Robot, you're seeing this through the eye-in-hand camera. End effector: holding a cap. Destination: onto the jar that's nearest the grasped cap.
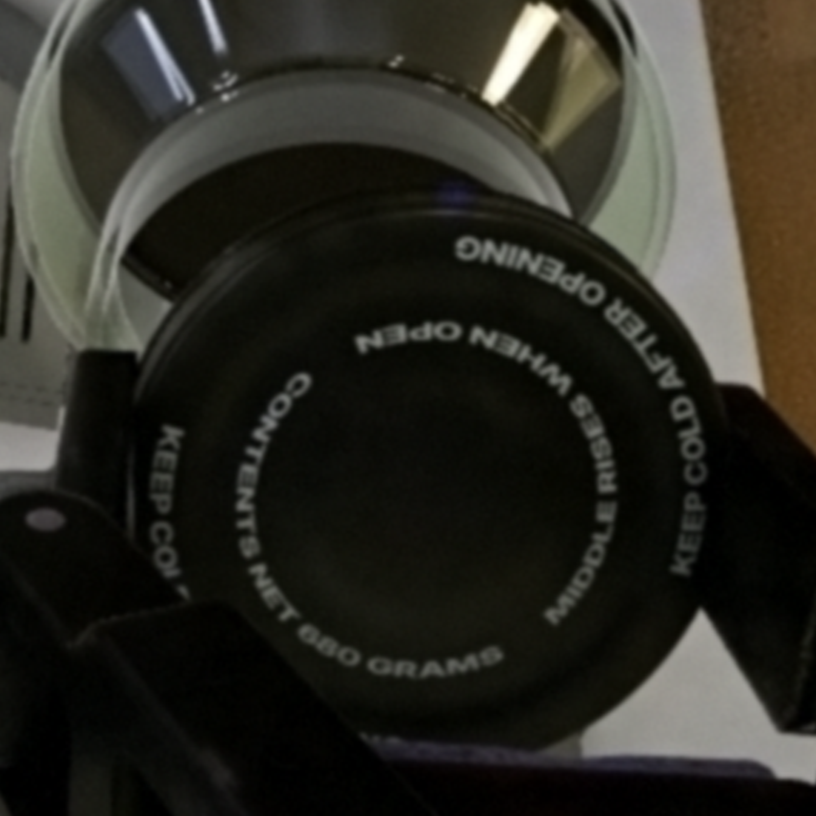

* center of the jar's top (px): [334, 347]
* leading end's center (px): [410, 473]
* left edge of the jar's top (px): [85, 353]
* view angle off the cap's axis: 23.5°
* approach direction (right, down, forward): [0.11, -0.56, 0.82]
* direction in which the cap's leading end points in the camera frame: [0.00, -0.23, 0.97]
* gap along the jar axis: 13.8 mm
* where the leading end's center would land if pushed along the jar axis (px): [405, 396]
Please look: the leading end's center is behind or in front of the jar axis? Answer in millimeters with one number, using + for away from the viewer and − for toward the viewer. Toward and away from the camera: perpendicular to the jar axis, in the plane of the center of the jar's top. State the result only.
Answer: 7.7
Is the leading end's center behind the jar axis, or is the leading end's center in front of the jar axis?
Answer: behind
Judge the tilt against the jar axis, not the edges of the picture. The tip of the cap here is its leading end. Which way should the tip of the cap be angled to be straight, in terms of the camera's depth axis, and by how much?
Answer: Toward the camera, 20.7°
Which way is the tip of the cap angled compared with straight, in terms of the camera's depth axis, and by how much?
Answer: Away from the camera, 20.7°
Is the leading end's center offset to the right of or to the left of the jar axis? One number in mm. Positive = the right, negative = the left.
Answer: 8.3
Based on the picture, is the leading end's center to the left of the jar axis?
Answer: no
